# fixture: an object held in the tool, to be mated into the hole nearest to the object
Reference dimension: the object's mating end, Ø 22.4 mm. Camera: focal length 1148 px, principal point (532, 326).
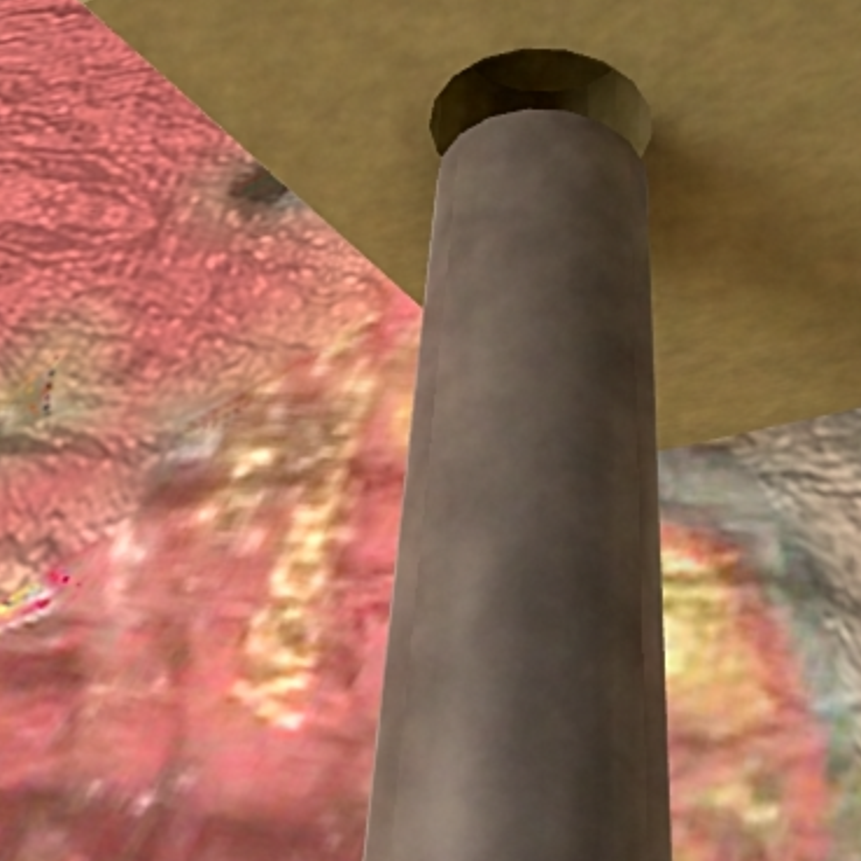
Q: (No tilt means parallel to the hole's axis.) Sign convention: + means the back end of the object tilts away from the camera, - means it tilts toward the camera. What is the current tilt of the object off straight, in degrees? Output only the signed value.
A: -4

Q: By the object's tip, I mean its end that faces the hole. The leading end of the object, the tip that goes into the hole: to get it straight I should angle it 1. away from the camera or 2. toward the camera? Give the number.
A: 2

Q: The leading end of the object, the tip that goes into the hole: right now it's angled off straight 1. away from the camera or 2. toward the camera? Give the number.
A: 1

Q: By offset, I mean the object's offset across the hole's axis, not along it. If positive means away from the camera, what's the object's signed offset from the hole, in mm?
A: +3.1 mm
